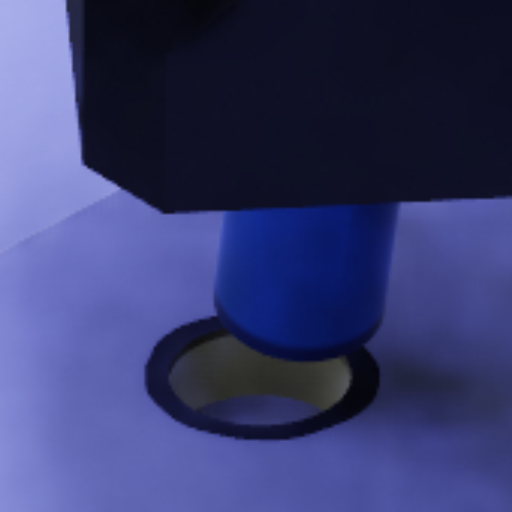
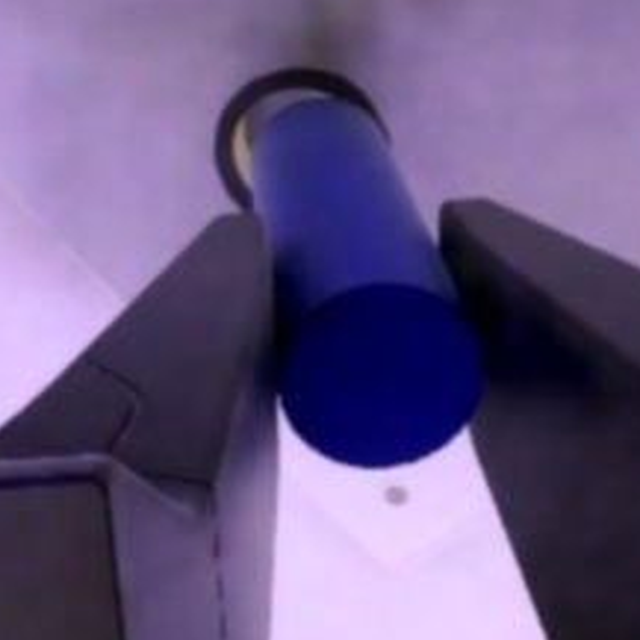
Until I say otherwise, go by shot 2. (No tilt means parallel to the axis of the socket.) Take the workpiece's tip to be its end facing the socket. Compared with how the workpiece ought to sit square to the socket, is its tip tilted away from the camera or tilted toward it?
Away from the camera
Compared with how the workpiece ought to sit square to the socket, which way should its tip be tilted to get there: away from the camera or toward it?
Toward it
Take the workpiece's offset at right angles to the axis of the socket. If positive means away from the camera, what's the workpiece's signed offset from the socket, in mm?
-4.1 mm
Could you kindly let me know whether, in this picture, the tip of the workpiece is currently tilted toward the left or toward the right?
The tip is tilted toward the left.
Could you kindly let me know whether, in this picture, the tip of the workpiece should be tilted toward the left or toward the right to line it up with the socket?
The tip should be tilted toward the right.
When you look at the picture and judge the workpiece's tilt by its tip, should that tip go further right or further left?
The tip should go further right.
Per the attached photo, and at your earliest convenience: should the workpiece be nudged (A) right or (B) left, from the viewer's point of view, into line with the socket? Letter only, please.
B
